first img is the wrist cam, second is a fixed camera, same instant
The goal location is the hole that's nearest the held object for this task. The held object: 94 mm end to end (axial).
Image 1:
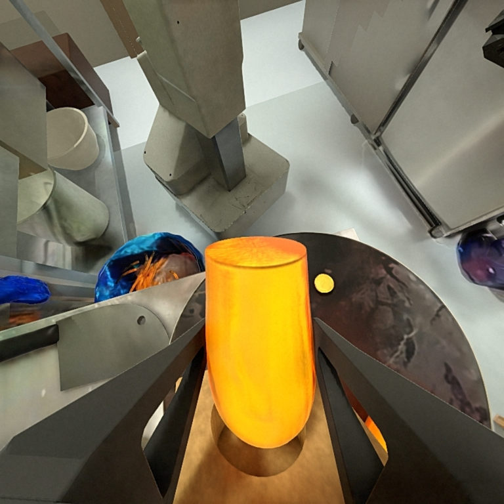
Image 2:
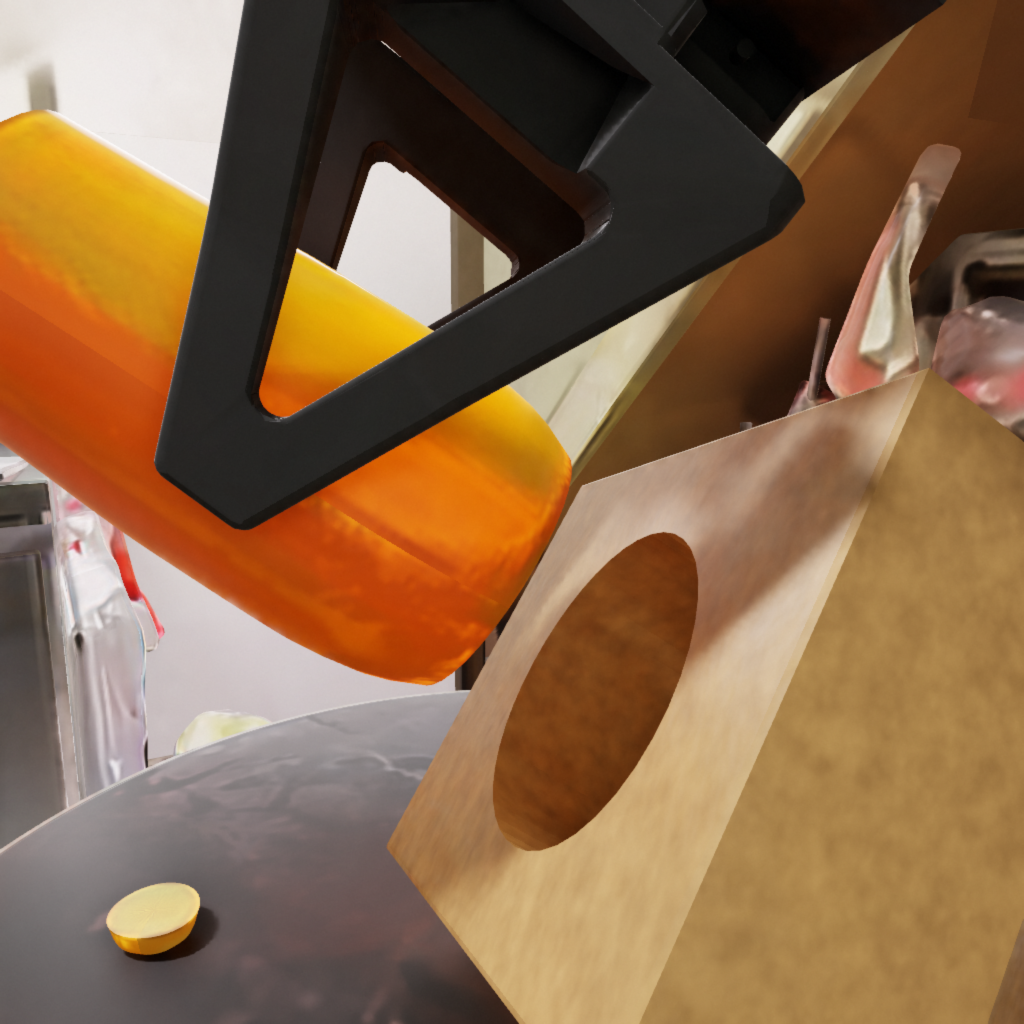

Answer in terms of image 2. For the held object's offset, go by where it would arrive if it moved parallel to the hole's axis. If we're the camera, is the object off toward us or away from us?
away from us
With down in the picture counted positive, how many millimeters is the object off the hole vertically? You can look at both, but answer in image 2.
-8.3 mm
